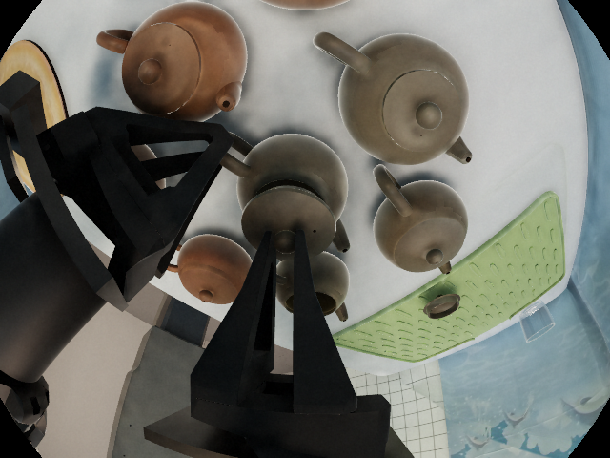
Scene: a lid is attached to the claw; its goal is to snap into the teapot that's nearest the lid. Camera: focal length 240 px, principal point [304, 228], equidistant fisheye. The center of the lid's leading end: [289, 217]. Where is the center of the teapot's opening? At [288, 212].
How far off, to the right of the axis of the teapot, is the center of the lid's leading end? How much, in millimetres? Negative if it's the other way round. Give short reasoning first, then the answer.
Leading end at [289, 217], teapot at [288, 212]
Gap along the axis ≈ 8.9 mm
Pushed straight in, it lands at [290, 207]
Its miss has a component of 1.6 px to the right
Scale that way ≈ 1.67 px/mm
Offset = 1.6 / 1.67 = 1.0 mm
Answer: 1.0
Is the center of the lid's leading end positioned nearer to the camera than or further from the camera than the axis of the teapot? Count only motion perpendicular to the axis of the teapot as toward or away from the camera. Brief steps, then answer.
Leading end at [289, 217], teapot at [288, 212]
Gap along the axis ≈ 8.9 mm
Pushed straight in, it lands at [290, 207]
Its miss has a component of 5.2 px nearer to the camera
Scale that way ≈ 1.32 px/mm
Offset = 5.2 / 1.32 = 3.9 mm
Answer: Nearer
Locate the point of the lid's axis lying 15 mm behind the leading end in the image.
[287, 236]
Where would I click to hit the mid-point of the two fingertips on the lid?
[285, 234]
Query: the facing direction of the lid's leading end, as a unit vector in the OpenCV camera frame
[0.04, -0.68, 0.73]
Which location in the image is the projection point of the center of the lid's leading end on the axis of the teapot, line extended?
[287, 222]
